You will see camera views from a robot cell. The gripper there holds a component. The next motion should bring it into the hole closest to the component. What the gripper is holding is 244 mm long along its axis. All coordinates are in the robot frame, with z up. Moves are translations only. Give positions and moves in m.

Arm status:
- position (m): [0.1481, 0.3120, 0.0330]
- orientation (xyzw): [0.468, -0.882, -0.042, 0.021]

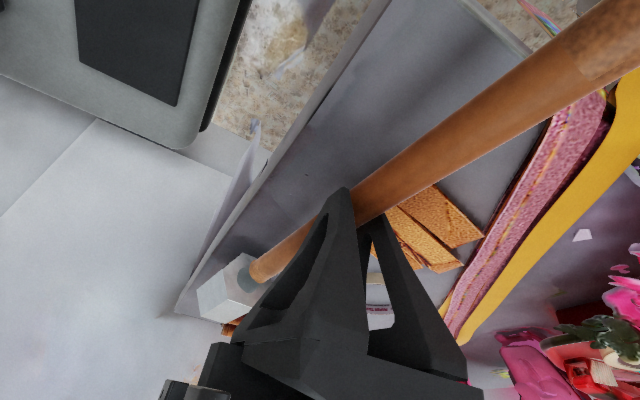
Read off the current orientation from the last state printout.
[0.468, -0.882, -0.042, 0.021]
